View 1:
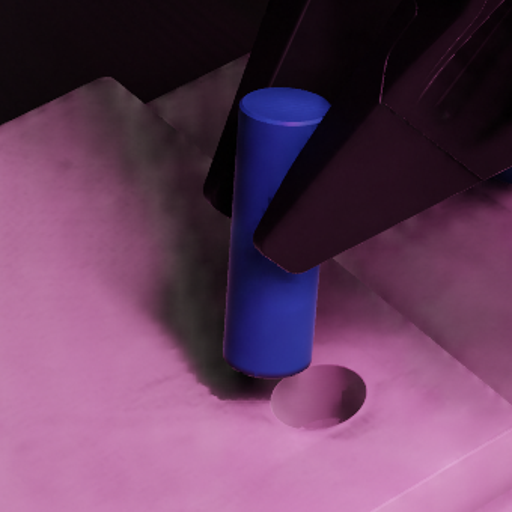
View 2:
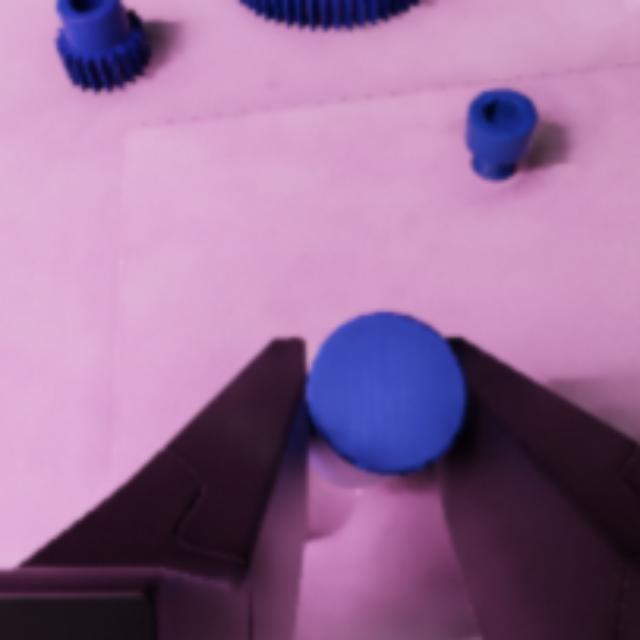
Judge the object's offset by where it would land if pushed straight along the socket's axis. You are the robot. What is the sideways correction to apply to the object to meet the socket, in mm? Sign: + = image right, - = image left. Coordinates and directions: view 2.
-8.3 mm
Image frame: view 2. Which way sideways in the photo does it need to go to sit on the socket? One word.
left
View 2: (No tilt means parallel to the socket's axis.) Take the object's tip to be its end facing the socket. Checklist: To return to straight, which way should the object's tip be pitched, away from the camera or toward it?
The tip should be pitched 17.2° toward the camera.
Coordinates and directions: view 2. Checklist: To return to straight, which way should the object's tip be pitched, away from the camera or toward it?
The tip should be pitched 17.2° toward the camera.
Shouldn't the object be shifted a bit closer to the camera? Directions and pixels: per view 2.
Yes
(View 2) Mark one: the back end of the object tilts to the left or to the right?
right
